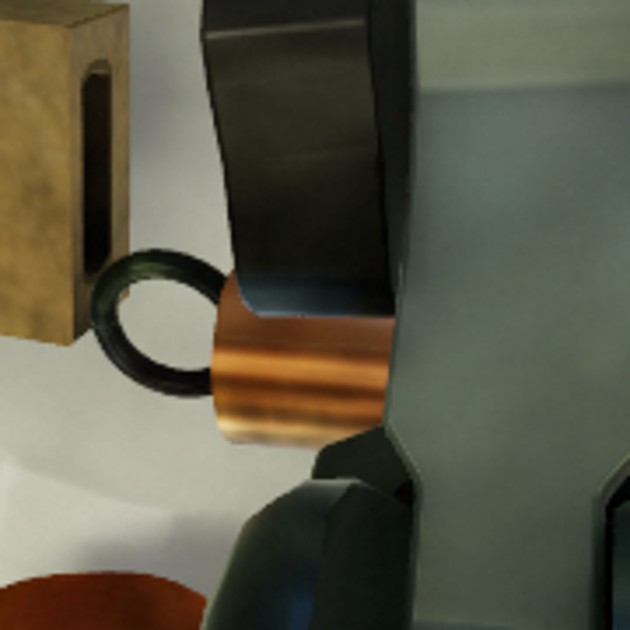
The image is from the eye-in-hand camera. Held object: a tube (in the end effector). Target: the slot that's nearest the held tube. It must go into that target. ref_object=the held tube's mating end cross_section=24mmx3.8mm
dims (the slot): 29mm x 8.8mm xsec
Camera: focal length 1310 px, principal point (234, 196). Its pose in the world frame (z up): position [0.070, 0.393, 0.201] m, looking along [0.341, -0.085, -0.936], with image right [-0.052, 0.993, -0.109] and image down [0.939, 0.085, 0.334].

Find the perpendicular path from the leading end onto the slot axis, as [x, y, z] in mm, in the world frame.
[-19.8, 0.3, -4.5]
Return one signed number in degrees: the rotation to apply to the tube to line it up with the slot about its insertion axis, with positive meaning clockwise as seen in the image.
15
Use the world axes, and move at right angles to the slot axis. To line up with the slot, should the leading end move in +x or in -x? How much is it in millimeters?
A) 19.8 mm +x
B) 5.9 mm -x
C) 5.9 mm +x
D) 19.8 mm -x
D
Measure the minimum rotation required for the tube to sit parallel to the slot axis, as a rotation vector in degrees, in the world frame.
[2, 1, -5]
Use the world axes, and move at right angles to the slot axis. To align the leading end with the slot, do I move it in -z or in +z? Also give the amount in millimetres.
-z, 4.5 mm
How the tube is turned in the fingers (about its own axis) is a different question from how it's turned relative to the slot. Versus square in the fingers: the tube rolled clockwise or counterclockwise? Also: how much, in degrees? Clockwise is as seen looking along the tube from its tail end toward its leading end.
Counterclockwise, 12°
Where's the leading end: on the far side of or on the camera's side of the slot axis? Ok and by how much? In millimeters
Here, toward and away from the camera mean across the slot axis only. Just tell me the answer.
Far side, 3.8 mm
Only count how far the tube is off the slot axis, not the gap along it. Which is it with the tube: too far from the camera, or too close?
Too far from the camera, 3.8 mm.
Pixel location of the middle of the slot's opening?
(96, 173)
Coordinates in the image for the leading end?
(91, 319)
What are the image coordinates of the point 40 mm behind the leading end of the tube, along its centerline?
(376, 339)
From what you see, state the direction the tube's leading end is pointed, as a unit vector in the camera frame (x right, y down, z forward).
[-0.95, -0.03, 0.31]
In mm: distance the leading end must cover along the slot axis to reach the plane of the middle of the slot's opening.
0.9 mm
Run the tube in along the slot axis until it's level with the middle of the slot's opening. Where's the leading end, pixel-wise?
(85, 319)
